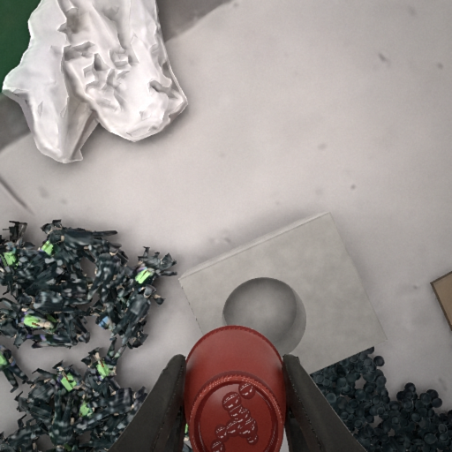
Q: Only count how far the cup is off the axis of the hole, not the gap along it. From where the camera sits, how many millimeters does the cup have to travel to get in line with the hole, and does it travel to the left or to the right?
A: 17.3 mm, to the right
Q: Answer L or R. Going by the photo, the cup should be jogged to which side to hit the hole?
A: R
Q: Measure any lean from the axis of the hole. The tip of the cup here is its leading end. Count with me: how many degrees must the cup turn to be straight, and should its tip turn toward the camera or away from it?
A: 10 degrees, toward the camera.
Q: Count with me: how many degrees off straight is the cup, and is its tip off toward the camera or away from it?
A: 10 degrees, away from the camera.
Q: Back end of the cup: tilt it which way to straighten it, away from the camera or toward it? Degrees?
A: Away from the camera, 10°
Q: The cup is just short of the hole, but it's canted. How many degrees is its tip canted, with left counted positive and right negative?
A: +2°
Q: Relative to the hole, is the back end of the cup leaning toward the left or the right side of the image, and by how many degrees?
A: Toward the right side, 2 degrees
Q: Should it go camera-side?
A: Yes.
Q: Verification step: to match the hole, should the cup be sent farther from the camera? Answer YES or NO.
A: NO
